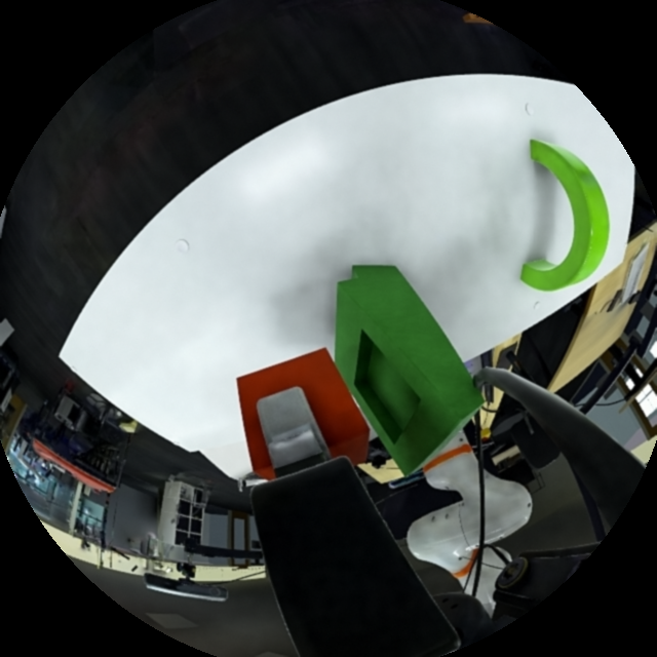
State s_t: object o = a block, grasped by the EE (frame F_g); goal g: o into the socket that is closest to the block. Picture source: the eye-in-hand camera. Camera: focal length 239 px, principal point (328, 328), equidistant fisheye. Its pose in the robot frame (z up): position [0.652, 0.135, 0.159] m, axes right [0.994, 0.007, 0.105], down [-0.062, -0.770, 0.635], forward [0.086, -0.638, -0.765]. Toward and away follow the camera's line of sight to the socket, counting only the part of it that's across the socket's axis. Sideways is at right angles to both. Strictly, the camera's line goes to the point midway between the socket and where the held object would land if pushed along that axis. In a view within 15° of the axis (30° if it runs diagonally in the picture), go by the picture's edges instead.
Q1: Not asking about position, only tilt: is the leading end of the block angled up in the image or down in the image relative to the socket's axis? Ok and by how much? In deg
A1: 0.0°

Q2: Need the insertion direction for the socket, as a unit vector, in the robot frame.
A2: [0.95, 0.00, -0.31]

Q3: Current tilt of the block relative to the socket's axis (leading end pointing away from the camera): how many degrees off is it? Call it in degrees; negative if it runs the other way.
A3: -8.0

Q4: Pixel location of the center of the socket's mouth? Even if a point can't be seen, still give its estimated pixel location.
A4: (379, 390)

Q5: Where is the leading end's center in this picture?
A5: (347, 408)

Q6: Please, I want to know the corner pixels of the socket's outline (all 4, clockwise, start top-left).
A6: (361, 328), (421, 399), (394, 445), (353, 384)

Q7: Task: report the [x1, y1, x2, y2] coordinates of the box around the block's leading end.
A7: [326, 346, 370, 461]

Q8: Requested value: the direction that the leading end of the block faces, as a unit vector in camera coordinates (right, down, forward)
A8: [0.93, -0.31, 0.20]

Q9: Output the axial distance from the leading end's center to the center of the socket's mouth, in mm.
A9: 22.1

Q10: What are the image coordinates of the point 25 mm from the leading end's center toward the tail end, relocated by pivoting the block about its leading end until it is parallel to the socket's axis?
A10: (305, 424)

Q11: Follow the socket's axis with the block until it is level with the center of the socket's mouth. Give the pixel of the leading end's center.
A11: (381, 394)
